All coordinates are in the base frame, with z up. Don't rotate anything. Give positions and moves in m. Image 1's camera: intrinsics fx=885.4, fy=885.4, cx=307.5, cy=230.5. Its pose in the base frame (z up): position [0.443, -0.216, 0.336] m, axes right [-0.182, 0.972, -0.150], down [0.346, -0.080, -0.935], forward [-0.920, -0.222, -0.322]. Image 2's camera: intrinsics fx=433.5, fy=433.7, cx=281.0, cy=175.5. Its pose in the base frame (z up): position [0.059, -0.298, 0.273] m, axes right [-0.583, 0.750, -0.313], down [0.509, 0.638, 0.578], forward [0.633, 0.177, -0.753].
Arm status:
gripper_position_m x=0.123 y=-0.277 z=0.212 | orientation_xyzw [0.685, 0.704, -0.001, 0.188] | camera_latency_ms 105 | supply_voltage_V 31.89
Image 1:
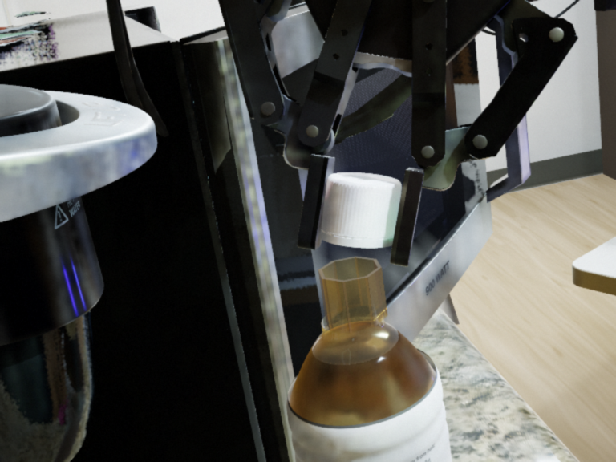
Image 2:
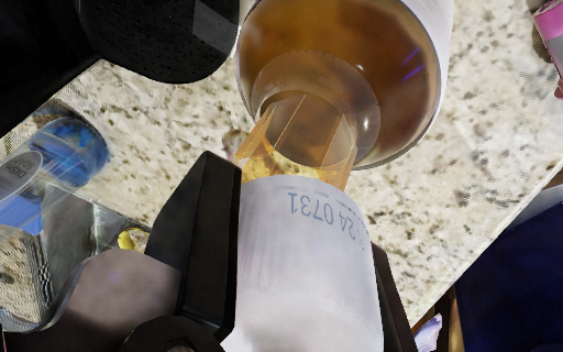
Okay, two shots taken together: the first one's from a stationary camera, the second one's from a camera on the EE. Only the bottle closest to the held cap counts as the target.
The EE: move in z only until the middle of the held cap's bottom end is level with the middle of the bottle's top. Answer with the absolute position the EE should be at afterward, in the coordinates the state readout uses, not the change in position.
x=0.123 y=-0.277 z=0.201
